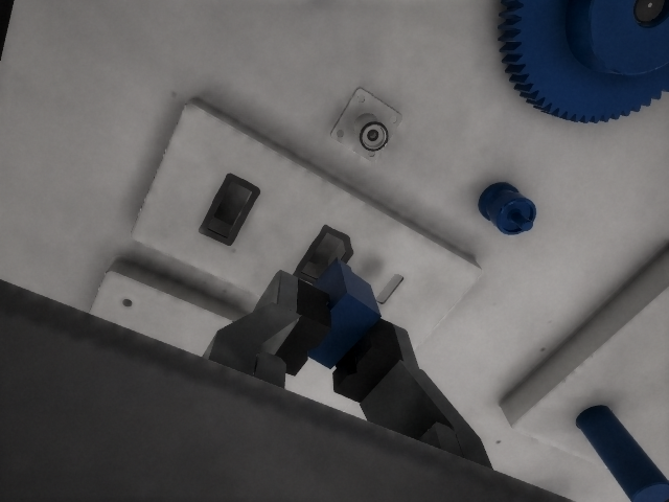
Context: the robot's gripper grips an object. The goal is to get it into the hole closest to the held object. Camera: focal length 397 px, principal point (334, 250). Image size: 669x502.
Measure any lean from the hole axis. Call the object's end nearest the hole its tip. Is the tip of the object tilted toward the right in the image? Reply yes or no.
no
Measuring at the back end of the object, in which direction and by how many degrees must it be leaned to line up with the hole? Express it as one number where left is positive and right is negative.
+2°
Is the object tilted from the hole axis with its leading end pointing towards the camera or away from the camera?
Away
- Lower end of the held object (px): (329, 282)
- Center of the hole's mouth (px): (325, 259)
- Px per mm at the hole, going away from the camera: 2.5
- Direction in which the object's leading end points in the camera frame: [-0.10, -0.41, 0.91]
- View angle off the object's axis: 29°
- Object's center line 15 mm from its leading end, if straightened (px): (332, 310)
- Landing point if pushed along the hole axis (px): (326, 258)
